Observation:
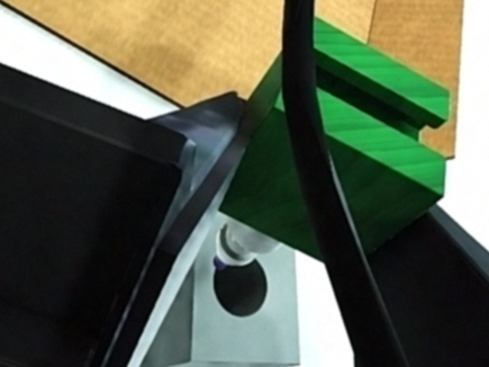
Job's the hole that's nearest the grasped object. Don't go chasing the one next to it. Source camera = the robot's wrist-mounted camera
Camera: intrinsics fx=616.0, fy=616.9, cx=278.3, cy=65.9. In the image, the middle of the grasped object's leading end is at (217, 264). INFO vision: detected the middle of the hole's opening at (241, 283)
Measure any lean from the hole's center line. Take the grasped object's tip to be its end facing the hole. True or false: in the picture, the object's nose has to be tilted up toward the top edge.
True
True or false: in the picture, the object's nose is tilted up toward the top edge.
False
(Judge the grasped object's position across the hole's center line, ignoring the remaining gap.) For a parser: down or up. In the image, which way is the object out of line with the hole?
up
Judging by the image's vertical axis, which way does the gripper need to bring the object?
Down
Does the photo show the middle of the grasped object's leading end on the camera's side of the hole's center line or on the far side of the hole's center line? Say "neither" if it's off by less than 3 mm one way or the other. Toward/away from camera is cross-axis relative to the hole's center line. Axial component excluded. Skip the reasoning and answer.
camera's side
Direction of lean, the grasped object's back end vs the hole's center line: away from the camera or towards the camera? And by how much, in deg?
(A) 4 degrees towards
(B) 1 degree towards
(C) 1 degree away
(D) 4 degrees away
A
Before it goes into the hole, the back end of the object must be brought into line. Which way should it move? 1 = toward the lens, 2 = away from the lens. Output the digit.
2
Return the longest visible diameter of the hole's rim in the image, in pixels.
66
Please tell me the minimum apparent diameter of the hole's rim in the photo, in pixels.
53
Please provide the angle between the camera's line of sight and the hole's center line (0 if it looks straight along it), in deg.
32
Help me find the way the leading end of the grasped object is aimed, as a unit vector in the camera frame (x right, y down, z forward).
[-0.42, 0.60, 0.68]
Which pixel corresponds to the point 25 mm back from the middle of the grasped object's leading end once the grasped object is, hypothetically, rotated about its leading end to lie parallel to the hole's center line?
(274, 240)
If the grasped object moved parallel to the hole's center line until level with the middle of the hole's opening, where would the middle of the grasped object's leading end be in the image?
(211, 267)
